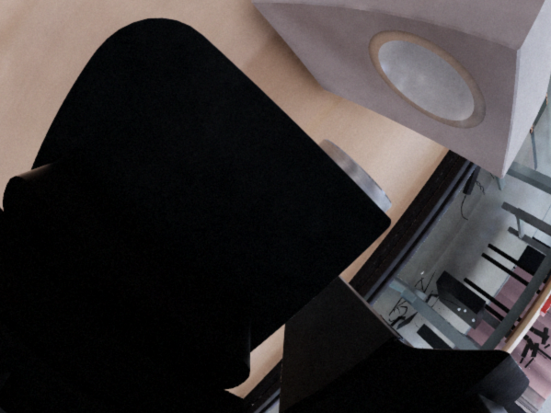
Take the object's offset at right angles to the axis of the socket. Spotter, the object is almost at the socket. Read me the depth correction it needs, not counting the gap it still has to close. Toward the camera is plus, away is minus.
+15.8 mm
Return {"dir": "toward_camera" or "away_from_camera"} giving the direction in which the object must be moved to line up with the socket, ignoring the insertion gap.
{"dir": "toward_camera"}
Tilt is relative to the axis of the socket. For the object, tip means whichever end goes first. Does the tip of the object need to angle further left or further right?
Further left
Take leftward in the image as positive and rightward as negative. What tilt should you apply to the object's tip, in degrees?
7°
